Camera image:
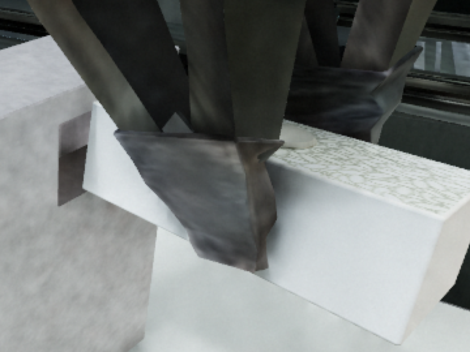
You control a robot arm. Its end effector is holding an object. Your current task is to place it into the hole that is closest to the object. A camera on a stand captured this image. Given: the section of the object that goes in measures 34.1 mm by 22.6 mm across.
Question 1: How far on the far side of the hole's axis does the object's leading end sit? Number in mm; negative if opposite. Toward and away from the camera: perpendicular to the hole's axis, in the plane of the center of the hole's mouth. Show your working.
Leading end at [131, 136], hole at [108, 143]
Gap along the axis ≈ 1.3 mm
Pushed straight in, it lands at [127, 134]
Its miss has a component of 13.4 px farther from the camera
Scale that way ≈ 2.18 px/mm
Offset = 13.4 / 2.18 = 6.1 mm
Answer: 6.1

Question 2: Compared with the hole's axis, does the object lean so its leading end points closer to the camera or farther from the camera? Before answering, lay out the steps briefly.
Leading end at [131, 136]
50 mm back along its center line: [328, 208]
If it were straight, that would be at [324, 226]
The difference has a component of 3.4 px closer to the camera
At about 1.37 px/mm, that's 3.4 / 1.37 = 2.5 mm
Its tail end leans asin(2.5 / 50) = 3° that way, so its leading end points farther from the camera
Answer: farther

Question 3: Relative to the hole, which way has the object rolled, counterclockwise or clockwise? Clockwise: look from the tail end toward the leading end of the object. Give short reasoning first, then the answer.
Across its leading end, its midline runs from [125, 176] to [137, 94]
Matched to the hole, that would run from [130, 174] to [131, 96]
So it's rolled about 12° clockwise
Answer: clockwise

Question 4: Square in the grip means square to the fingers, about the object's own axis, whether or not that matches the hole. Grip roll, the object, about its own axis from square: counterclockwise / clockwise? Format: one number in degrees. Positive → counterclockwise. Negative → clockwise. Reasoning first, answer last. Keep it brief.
Across its leading end, its midline runs from [125, 176] to [137, 94]
Square in the fingers, that would run from [130, 174] to [131, 96]
So it's rolled about 11° clockwise
Answer: -11

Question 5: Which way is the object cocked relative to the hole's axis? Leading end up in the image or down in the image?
down

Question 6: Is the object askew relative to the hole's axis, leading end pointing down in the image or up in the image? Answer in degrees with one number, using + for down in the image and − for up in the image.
4

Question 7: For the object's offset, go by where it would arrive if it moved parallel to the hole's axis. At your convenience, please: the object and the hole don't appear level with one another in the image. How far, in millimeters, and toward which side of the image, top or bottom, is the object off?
Toward the top, 4.2 mm

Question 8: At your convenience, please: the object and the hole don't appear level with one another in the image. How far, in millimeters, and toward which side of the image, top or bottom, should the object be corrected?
Toward the bottom, 4.2 mm

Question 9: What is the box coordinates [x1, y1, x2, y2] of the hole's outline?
[57, 82, 155, 207]

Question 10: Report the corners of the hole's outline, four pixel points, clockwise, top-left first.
[58, 124], [155, 82], [147, 158], [57, 207]
